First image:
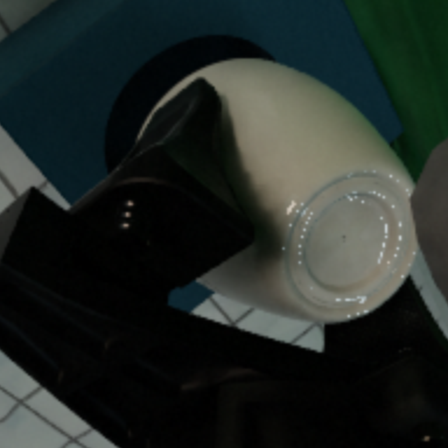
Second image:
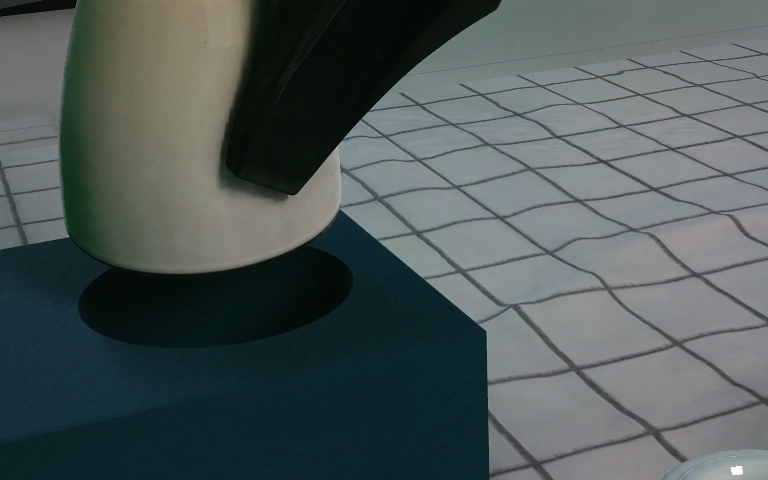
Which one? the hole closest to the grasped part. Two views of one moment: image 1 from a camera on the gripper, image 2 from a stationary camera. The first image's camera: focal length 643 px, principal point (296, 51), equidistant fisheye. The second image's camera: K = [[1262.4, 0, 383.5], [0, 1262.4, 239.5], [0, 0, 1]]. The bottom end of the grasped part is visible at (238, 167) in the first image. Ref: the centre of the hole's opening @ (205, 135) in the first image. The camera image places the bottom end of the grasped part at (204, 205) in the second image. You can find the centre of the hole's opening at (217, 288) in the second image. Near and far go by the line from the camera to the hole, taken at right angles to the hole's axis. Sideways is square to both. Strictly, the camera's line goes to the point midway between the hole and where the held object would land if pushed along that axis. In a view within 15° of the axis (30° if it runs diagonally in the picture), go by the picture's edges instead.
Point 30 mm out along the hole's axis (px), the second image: (206, 187)
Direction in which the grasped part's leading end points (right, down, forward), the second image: [0.00, 0.84, 0.54]
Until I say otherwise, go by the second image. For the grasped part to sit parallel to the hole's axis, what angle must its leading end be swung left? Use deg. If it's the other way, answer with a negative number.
-1
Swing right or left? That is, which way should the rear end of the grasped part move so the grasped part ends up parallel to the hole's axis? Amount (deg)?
1° left
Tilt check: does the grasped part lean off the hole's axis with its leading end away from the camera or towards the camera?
Away
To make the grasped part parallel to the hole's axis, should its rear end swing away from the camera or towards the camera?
Away
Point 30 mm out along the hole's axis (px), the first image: (241, 169)
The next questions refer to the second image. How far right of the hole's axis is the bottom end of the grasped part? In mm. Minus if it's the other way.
-1
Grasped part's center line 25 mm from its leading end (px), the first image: (268, 188)
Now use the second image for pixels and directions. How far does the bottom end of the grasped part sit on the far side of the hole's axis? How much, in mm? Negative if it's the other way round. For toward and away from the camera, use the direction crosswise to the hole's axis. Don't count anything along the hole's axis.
3
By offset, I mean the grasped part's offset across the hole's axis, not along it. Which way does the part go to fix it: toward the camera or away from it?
Toward the camera, 3 mm.
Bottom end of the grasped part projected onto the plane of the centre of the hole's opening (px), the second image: (212, 284)
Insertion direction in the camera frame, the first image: [-0.51, -0.26, 0.82]
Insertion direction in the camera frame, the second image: [0.05, 0.93, 0.36]
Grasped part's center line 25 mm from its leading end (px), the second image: (197, 124)
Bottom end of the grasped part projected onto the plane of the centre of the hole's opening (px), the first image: (210, 141)
